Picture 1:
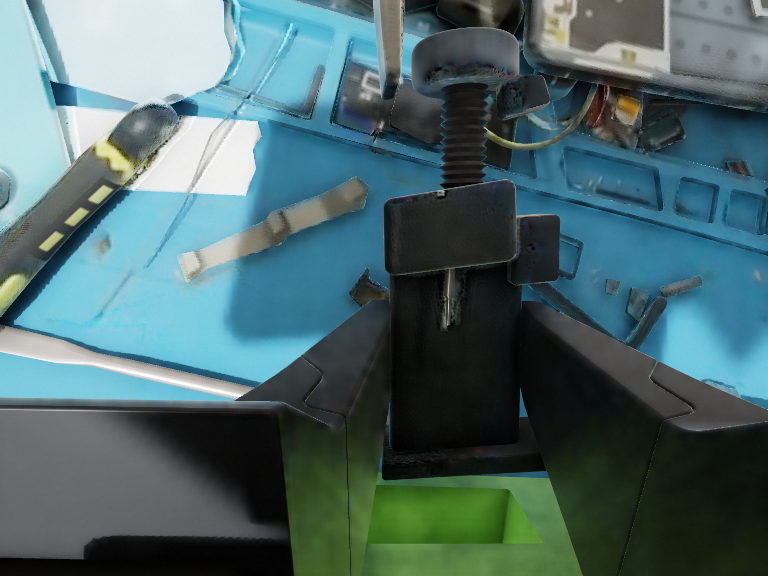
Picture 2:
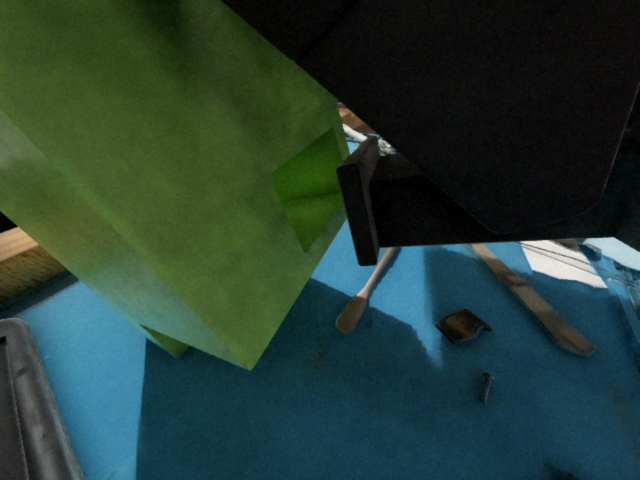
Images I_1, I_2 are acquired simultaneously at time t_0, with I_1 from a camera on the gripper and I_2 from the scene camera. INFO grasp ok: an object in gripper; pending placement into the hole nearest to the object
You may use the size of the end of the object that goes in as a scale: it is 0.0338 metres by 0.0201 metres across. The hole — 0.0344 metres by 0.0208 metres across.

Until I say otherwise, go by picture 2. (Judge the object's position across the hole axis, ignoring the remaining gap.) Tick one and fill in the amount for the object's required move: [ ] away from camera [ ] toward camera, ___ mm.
Away from camera, 1.8 mm

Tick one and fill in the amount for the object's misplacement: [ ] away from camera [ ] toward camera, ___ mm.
Toward camera, 1.8 mm

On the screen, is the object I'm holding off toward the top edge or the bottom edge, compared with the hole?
bottom

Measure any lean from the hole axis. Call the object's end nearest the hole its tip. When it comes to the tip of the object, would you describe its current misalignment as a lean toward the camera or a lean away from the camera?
Toward

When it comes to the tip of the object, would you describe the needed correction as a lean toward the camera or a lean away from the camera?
Away
